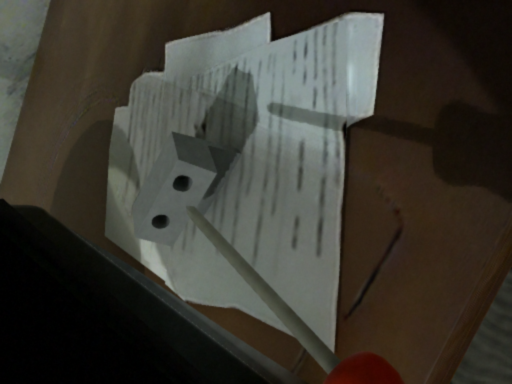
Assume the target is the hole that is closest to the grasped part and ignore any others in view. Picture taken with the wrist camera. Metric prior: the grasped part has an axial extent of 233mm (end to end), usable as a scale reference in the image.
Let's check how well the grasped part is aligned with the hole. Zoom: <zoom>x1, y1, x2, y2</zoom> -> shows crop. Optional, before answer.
<zoom>100, 120, 230, 250</zoom>
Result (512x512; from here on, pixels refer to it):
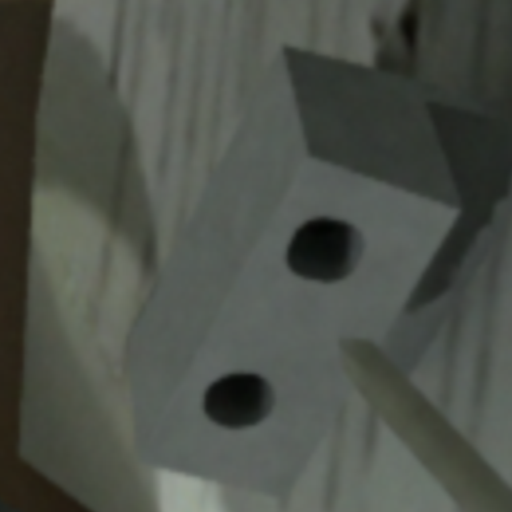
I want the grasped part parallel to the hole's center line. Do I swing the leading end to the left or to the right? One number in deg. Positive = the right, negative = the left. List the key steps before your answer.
Leading end at (342, 340)
30 mm back along its center line: (441, 448)
If it were straight, that would be at (378, 495)
The difference has a component of 71.4 px to the right
At about 8.64 px/mm, that's 71.4 / 8.64 = 8.3 mm
Its rear end leans asin(8.3 / 30) = 16° that way, so its leading end points to the left
Answer: +16
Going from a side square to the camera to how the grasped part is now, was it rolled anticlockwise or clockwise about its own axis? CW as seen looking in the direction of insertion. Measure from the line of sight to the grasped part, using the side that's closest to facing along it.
Clockwise
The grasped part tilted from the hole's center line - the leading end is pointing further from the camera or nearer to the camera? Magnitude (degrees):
7 degrees further
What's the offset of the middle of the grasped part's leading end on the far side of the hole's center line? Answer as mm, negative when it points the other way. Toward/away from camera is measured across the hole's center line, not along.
-5.7
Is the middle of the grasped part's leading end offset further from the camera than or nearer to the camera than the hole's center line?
Nearer
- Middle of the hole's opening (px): (325, 250)
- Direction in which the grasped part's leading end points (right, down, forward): [-0.50, -0.39, 0.77]
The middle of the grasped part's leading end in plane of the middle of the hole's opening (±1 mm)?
No
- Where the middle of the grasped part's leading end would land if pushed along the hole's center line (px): (313, 219)
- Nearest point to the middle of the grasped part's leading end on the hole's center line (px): (355, 372)
